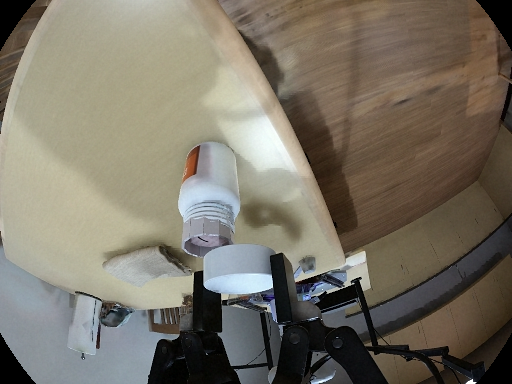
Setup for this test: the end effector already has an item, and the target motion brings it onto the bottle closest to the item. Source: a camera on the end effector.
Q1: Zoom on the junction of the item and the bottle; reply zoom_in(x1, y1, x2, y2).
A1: zoom_in(160, 120, 370, 330)
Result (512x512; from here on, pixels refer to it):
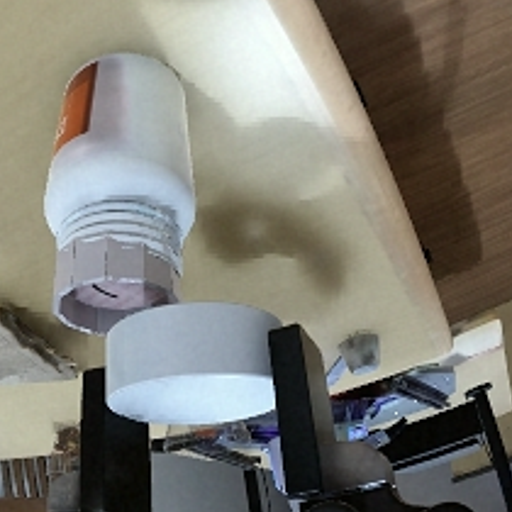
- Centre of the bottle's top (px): (116, 311)
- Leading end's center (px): (195, 340)
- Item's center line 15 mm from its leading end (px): (200, 398)
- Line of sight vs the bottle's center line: 63°
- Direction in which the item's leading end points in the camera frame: [-0.10, -0.74, 0.66]
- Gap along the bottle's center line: 16.9 mm
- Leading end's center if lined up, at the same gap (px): (117, 365)
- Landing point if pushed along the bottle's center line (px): (190, 283)
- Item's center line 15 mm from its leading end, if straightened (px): (201, 397)

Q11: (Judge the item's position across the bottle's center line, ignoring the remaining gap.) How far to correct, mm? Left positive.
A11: 20.8 mm

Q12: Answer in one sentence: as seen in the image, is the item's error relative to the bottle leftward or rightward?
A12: Its error is rightward.

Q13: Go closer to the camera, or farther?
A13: Farther.

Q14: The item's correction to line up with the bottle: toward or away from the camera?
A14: Away

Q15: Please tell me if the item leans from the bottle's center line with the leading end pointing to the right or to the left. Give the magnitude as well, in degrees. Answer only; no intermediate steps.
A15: Right, 1°

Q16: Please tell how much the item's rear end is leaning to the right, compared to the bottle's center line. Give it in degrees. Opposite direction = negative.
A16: -1

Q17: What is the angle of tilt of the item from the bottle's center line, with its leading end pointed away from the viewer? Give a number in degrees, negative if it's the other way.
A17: -1
